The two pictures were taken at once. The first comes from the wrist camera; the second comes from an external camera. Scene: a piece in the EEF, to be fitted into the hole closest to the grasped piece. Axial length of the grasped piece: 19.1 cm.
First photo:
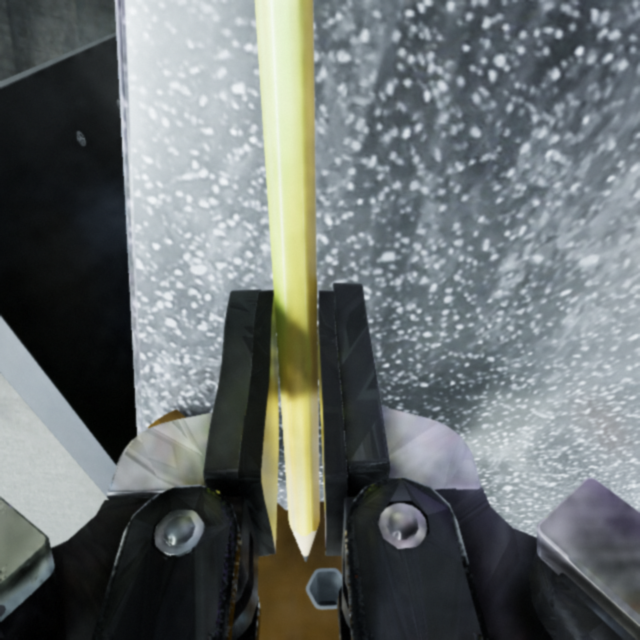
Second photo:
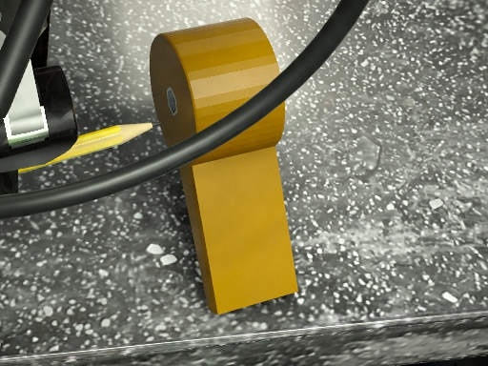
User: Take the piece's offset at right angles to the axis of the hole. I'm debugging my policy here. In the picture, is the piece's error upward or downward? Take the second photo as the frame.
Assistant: Downward
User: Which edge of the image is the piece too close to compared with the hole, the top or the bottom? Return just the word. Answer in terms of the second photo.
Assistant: bottom
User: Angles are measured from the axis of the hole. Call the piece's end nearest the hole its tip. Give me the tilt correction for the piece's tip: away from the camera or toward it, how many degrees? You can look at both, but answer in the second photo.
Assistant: Away from the camera, 5°
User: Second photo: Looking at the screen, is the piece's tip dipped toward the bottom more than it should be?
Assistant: No
